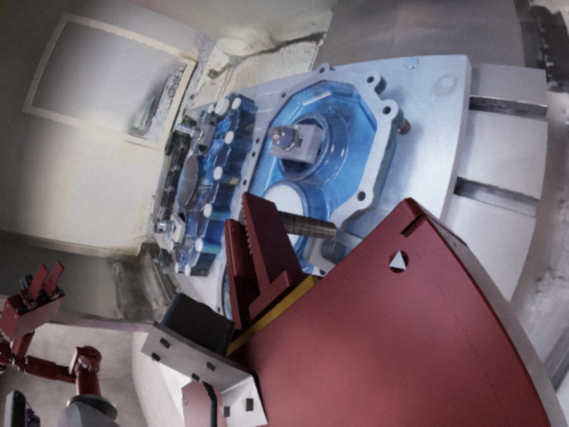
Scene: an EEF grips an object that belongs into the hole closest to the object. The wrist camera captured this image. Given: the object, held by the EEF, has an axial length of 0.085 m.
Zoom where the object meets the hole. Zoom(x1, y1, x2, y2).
zoom(280, 150, 420, 290)
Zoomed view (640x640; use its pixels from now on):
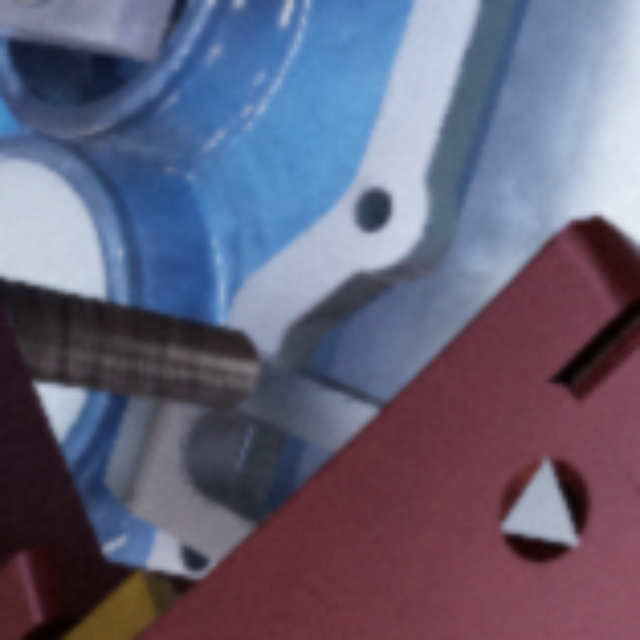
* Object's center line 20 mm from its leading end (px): [155, 355]
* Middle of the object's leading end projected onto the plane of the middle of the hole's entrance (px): [266, 376]
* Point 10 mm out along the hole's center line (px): [245, 479]
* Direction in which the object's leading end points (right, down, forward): [0.74, 0.16, 0.66]
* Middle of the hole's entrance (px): [277, 482]
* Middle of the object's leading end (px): [226, 368]

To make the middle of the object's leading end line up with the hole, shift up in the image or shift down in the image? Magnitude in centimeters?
2.0 cm down
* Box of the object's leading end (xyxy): [195, 328, 259, 408]
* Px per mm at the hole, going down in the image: 5.3

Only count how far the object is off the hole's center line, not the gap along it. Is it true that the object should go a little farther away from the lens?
No

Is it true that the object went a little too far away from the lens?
Yes
